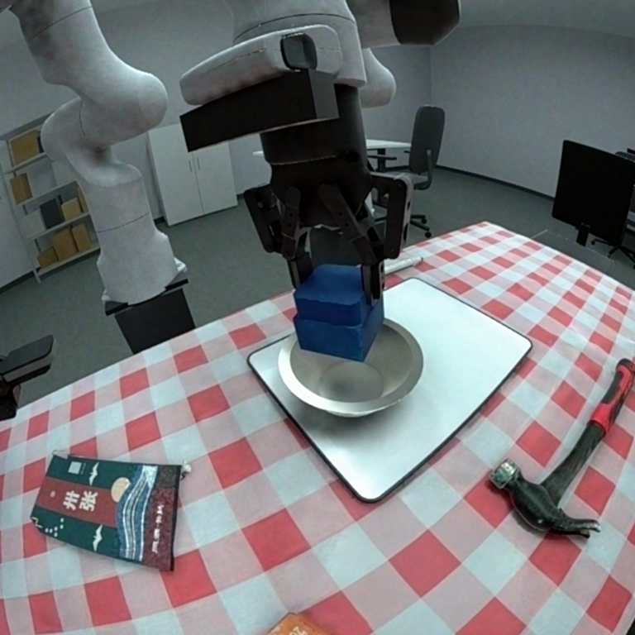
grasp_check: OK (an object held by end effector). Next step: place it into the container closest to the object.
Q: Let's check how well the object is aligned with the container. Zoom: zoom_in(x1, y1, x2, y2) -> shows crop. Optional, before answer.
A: zoom_in(260, 230, 520, 490)
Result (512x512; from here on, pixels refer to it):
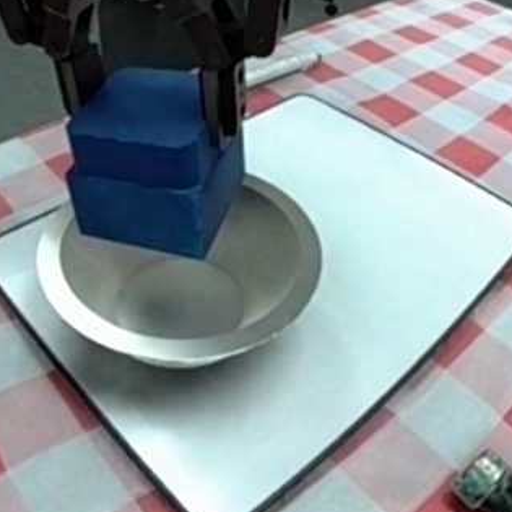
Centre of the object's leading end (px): (165, 205)
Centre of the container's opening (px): (180, 243)
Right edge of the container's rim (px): (299, 241)
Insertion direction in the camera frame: [0.07, 0.81, 0.59]
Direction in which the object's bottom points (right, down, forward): [0.17, 0.80, 0.58]
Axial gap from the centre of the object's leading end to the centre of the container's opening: 9.1 mm
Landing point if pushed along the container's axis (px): (165, 219)
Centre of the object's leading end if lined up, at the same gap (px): (180, 229)

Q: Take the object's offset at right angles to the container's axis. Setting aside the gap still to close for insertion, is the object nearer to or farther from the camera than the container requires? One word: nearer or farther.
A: farther

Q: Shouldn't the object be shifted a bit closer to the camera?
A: Yes

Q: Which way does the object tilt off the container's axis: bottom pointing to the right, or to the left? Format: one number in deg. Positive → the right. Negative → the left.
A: 6

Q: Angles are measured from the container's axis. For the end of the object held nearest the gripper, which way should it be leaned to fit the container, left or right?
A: right

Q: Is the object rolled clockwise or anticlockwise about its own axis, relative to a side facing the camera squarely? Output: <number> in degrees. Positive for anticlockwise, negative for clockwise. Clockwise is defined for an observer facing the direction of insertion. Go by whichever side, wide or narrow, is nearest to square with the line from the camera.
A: -28
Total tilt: 6°
